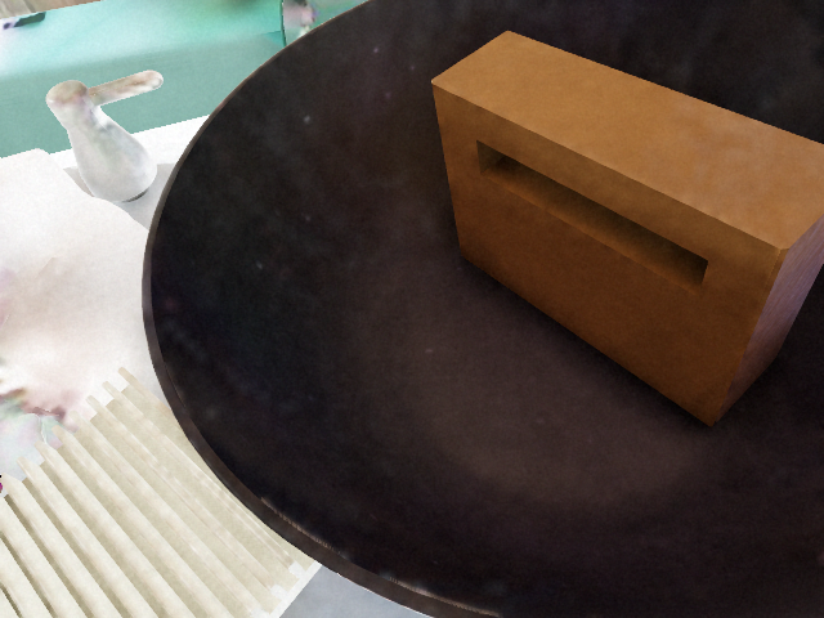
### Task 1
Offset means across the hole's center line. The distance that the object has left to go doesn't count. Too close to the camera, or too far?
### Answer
Too far.
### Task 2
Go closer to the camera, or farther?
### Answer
Closer.
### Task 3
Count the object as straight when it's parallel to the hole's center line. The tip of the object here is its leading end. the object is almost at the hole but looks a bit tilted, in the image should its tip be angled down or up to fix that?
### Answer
its tip should be angled down.
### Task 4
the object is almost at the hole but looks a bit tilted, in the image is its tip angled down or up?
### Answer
its tip is angled up.
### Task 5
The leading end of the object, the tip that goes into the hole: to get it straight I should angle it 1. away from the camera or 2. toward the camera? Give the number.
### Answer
2
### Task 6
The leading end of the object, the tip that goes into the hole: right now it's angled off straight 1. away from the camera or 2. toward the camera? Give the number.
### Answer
1
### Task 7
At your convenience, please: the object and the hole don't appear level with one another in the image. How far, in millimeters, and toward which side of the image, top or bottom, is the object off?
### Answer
Toward the top, 8 mm
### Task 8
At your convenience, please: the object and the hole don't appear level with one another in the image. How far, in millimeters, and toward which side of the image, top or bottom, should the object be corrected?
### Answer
Toward the bottom, 8 mm
